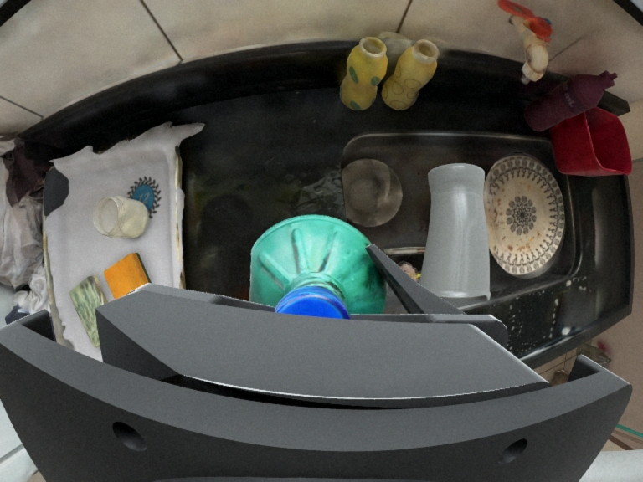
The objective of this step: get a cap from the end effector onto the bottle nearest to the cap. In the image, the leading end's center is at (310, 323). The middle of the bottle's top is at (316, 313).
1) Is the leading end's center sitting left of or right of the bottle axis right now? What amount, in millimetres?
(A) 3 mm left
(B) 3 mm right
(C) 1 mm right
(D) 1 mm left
A
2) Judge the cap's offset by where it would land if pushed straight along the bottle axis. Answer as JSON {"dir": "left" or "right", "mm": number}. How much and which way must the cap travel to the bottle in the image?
{"dir": "right", "mm": 3}
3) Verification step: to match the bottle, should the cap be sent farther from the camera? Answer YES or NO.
NO
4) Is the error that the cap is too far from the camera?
Yes
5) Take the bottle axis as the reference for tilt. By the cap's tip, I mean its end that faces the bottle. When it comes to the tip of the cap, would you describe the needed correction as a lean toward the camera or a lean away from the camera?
Toward
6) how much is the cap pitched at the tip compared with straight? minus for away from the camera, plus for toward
-5°
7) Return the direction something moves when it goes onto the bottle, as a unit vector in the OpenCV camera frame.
[-0.05, 0.00, 1.00]
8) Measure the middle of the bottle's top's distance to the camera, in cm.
13.3 cm
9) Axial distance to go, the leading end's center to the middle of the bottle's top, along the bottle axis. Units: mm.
Can't tell exactly from nearly end-on: roughly 0 to 9 mm. A side view would help.
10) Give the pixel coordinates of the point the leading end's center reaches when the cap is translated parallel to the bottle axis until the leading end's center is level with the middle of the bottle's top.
(310, 321)
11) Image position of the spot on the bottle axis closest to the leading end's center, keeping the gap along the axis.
(316, 315)
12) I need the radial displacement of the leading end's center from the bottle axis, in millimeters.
5 mm
